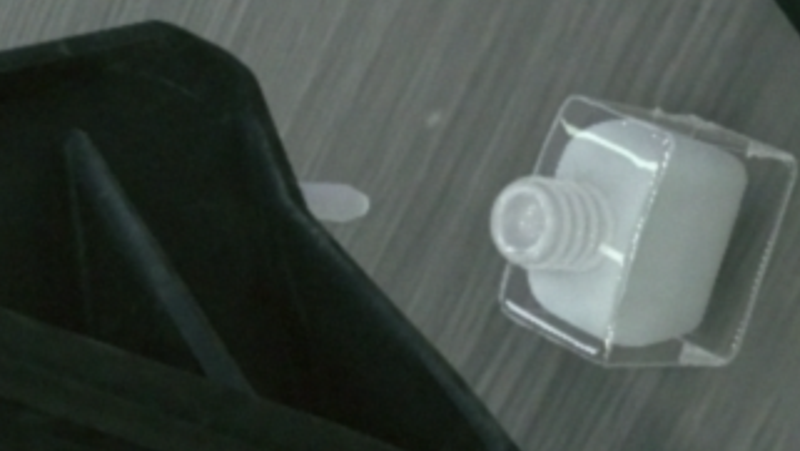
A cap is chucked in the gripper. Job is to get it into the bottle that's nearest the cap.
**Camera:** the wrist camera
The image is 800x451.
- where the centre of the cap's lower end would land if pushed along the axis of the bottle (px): (501, 218)
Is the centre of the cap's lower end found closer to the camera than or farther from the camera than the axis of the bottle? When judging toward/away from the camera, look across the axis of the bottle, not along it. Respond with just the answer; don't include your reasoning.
farther
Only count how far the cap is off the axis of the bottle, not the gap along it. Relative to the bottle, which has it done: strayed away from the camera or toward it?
away
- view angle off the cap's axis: 41°
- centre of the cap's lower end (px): (362, 204)
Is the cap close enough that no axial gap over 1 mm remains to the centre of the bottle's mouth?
no
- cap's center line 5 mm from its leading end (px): (333, 202)
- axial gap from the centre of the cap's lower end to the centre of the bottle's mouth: 25.2 mm
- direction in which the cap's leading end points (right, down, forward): [0.64, 0.14, 0.76]
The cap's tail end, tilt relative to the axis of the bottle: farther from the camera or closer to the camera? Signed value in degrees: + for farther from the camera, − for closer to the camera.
-3
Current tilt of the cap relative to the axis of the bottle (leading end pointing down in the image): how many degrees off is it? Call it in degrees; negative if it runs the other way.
0
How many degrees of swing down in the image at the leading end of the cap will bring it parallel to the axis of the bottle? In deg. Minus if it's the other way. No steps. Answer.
0
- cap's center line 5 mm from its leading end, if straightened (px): (331, 201)
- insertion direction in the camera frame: [0.68, 0.14, 0.72]
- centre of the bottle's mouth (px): (519, 221)
